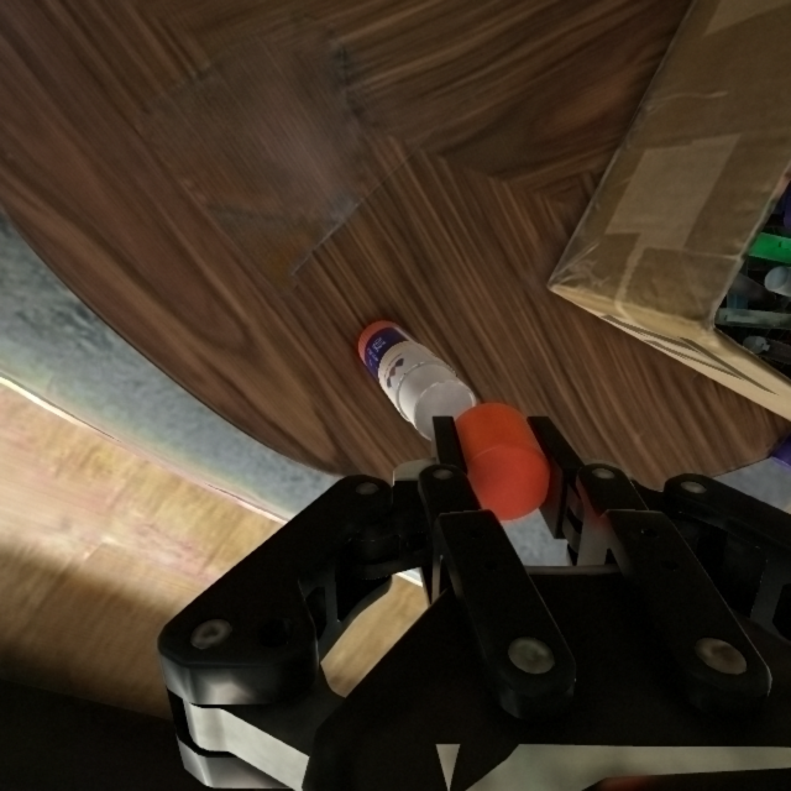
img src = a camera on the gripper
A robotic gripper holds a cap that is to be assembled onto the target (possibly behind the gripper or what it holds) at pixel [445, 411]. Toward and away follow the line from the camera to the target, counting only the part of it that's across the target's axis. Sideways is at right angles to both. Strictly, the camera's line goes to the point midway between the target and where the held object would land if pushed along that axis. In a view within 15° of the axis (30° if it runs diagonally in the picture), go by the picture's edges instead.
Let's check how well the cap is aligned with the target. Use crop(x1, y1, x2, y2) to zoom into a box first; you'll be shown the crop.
crop(400, 310, 620, 530)
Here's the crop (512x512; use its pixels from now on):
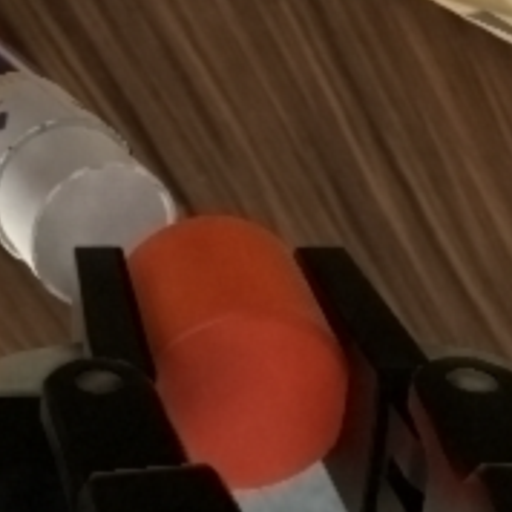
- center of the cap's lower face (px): (205, 301)
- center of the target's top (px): (104, 236)
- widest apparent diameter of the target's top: 156 px
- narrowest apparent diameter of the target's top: 136 px
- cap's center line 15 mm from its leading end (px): (227, 360)
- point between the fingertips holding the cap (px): (203, 309)
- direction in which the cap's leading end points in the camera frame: [-0.03, -0.42, 0.91]
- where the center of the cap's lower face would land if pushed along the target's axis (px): (151, 247)
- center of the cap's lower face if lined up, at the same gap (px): (155, 289)
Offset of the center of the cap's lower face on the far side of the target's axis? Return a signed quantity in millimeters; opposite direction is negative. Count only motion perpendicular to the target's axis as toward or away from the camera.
+7
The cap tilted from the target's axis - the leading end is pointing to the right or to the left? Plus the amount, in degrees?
13° right
